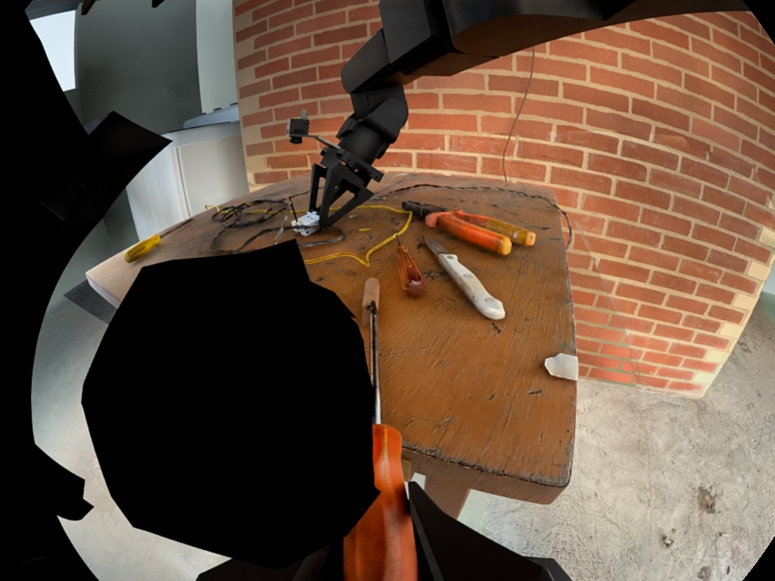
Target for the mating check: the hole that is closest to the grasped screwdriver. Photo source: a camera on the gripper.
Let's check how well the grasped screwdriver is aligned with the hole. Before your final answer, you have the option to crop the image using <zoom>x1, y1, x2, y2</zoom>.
<zoom>310, 260, 410, 360</zoom>
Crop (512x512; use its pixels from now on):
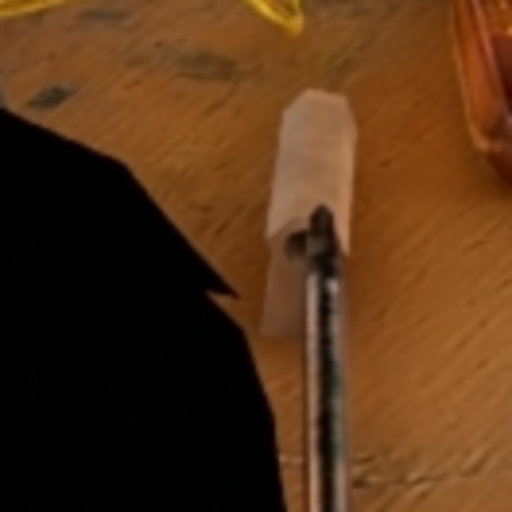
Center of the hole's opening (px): (306, 248)
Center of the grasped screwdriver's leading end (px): (322, 206)
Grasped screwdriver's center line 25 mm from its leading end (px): (325, 319)
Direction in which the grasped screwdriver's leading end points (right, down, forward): [-0.05, -0.53, 0.84]
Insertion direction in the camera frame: [0.01, -0.51, 0.86]
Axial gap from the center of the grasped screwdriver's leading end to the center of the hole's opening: 3 mm
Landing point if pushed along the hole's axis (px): (323, 193)
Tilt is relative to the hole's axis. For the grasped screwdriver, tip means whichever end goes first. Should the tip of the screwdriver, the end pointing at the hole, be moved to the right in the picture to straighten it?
Yes
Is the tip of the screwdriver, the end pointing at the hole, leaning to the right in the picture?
No
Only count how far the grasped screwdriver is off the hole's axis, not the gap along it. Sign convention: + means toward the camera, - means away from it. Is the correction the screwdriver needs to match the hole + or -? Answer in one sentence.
The correction is -.
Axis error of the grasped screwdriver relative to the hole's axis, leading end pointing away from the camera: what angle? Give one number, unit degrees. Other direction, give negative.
-1
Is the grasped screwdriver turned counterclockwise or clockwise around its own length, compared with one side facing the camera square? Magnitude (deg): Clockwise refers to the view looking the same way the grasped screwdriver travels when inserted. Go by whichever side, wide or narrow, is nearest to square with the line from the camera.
Hard to tell from this view: probably between 14° clockwise and 14° counterclockwise. I'd look again from closer, or from another side.
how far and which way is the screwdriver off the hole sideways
2 mm right
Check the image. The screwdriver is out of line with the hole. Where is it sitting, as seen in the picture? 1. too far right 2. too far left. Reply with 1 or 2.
1
